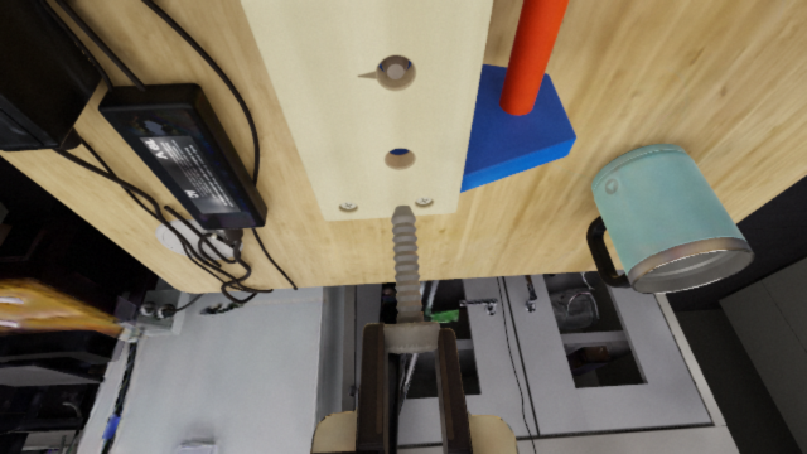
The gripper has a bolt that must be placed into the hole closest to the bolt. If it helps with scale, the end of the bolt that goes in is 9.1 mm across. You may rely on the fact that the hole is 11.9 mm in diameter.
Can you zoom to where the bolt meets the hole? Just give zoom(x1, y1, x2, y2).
zoom(310, 120, 510, 320)
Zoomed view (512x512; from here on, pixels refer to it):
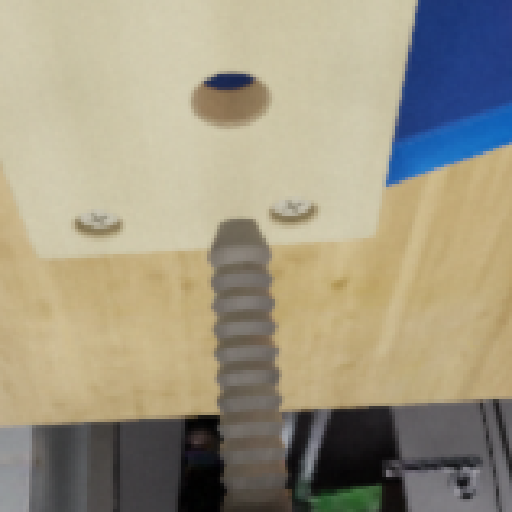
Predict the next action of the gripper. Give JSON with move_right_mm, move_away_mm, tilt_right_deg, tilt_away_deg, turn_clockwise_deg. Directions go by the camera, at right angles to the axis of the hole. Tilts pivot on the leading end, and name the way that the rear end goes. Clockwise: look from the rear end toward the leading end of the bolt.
{"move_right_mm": 0.4, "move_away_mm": 4.5, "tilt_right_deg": 0, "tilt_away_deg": -17, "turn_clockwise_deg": 0}
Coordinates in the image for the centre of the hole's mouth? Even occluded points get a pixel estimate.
(230, 101)
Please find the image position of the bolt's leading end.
(237, 224)
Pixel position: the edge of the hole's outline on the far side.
(232, 126)
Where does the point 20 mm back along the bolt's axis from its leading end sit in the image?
(247, 361)
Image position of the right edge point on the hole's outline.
(268, 98)
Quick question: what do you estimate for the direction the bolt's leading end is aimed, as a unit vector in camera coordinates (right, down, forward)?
[-0.06, -0.96, 0.26]
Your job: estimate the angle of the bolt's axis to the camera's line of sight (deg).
72°
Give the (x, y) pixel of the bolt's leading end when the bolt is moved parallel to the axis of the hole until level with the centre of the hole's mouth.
(227, 82)
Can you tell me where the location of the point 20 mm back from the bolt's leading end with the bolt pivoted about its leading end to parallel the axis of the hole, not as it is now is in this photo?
(246, 347)
